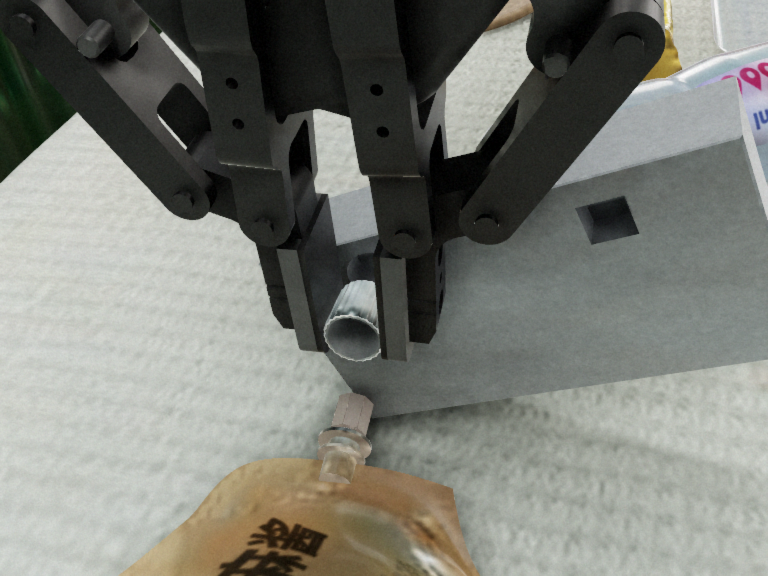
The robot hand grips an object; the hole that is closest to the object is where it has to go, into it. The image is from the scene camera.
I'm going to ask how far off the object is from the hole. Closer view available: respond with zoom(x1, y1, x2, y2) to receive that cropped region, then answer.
zoom(310, 210, 450, 350)
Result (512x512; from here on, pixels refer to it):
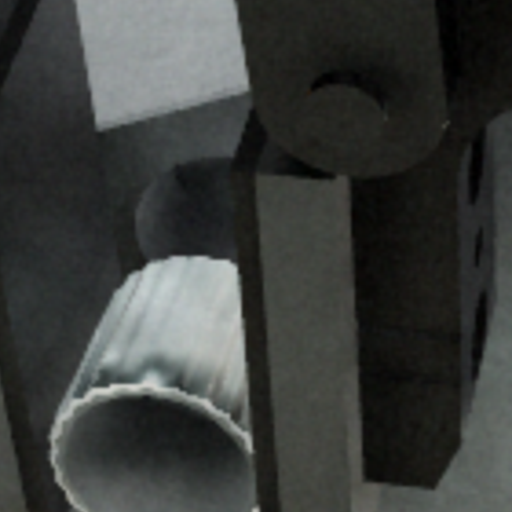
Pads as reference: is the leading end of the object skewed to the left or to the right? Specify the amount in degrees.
0 deg
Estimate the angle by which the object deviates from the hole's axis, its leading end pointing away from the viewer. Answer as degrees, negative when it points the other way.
6
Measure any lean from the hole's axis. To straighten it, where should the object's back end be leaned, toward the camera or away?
It should be leaned away from the camera.
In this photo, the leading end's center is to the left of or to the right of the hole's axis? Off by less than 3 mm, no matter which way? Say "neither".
neither
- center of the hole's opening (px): [243, 242]
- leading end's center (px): [210, 332]
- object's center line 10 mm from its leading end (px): [177, 418]
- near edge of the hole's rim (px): [271, 165]
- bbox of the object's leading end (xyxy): [109, 248, 312, 412]
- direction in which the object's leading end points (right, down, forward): [0.22, -0.60, 0.77]
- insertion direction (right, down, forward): [0.23, -0.67, 0.70]
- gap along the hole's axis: 10 mm
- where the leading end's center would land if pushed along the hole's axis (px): [242, 243]
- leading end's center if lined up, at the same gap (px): [212, 331]
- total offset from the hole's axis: 0 mm
